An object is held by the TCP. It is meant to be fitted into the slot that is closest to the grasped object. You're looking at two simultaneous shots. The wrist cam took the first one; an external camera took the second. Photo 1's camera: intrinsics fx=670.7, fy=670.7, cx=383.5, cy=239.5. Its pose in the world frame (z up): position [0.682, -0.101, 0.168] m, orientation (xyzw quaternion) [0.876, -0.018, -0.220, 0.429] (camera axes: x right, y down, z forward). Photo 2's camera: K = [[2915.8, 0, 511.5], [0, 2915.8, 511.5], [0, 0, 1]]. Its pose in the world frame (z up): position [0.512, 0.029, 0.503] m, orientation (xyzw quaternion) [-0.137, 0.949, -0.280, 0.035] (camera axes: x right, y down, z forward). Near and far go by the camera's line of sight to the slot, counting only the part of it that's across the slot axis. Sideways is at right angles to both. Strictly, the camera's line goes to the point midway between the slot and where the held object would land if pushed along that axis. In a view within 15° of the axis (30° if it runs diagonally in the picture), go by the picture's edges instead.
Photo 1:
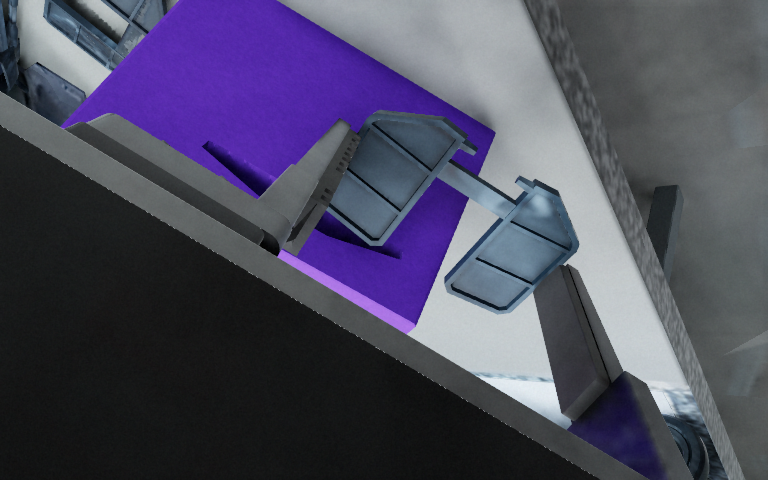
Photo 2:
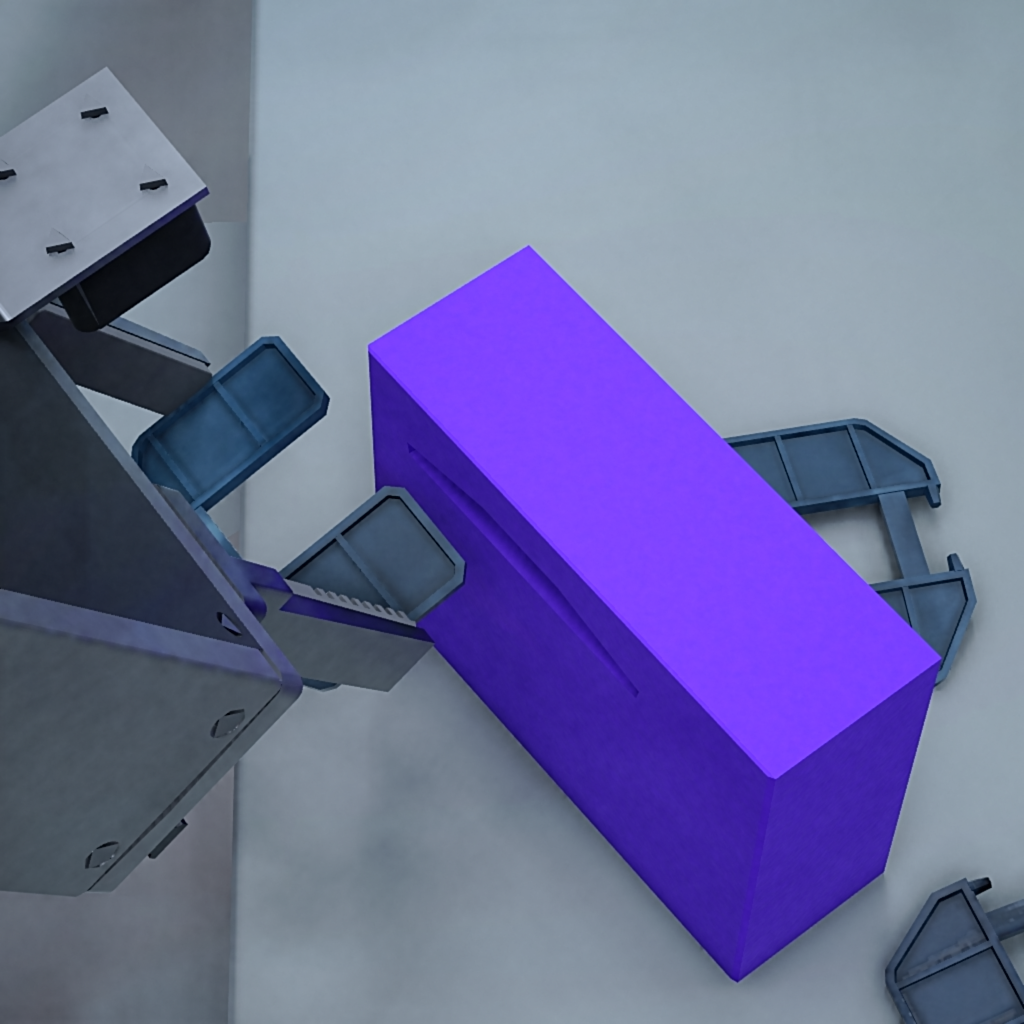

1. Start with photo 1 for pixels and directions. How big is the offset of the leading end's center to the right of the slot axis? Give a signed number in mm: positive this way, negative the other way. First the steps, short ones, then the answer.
Leading end at (411, 262), slot at (301, 206)
Gap along the axis ≈ 7.2 mm
Pushed straight in, it lands at (401, 272)
Its miss has a component of 119.7 px to the right
Scale that way ≈ 3.45 px/mm
Offset = 119.7 / 3.45 = 34.7 mm
So: 34.7
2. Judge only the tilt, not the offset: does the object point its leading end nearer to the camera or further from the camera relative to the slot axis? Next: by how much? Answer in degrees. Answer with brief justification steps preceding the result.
If it were straight, the object would be seen about 33° from end-on
It's seen about 52° from end-on
Its back end leans 52 - 33 = 19° further from the camera, so its leading end points nearer to the camera
So: 19° nearer
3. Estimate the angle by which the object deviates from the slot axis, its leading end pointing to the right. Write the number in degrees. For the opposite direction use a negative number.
-1
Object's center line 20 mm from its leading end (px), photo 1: (449, 217)
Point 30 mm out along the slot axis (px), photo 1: (330, 151)
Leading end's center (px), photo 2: (368, 445)
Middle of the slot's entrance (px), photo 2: (520, 560)
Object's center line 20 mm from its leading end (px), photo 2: (282, 515)
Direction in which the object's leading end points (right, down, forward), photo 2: [0.78, -0.63, 0.04]
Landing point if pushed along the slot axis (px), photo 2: (401, 424)
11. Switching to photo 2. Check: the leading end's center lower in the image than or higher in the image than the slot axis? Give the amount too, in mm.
31.9 mm higher
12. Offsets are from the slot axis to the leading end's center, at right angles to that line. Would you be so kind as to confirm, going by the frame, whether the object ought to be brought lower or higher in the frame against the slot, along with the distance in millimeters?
Lower, 31.9 mm
